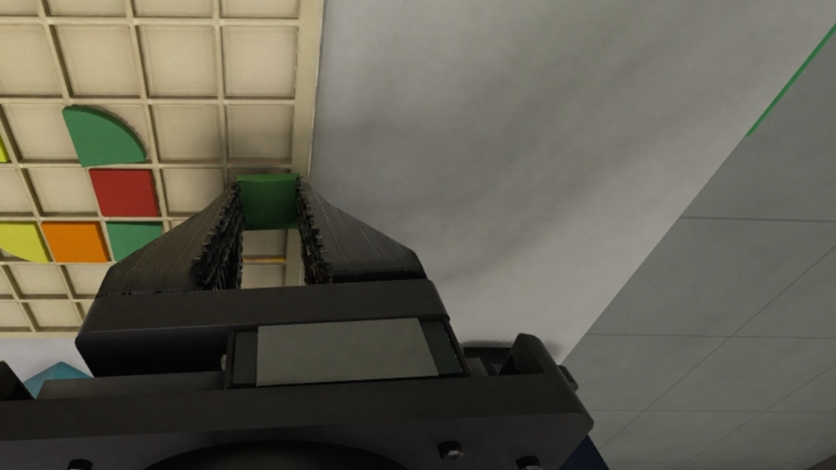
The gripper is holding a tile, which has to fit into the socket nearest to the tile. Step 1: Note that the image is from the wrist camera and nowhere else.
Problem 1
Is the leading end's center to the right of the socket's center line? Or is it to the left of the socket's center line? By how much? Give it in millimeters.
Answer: 4 mm right
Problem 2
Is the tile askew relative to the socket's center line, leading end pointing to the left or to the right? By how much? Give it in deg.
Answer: 1 deg left
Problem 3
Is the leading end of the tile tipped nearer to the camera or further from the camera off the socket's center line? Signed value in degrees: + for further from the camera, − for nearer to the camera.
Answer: +1
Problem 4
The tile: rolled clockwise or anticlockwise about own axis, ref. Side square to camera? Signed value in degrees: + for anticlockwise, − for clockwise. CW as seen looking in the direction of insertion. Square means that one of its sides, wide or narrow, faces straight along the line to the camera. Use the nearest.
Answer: +1
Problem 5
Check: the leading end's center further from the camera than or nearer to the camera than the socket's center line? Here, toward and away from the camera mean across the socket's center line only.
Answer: Nearer
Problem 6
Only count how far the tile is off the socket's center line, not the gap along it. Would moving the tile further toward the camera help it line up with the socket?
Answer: No
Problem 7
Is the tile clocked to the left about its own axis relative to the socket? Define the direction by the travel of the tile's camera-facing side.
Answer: Yes
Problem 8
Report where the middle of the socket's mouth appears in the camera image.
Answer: (259, 194)
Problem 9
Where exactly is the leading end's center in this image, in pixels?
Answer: (269, 199)
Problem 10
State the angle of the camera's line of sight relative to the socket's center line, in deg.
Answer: 37
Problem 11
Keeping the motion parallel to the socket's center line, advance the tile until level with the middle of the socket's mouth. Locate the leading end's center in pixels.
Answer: (269, 184)
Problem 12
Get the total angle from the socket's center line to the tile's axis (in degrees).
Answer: 1
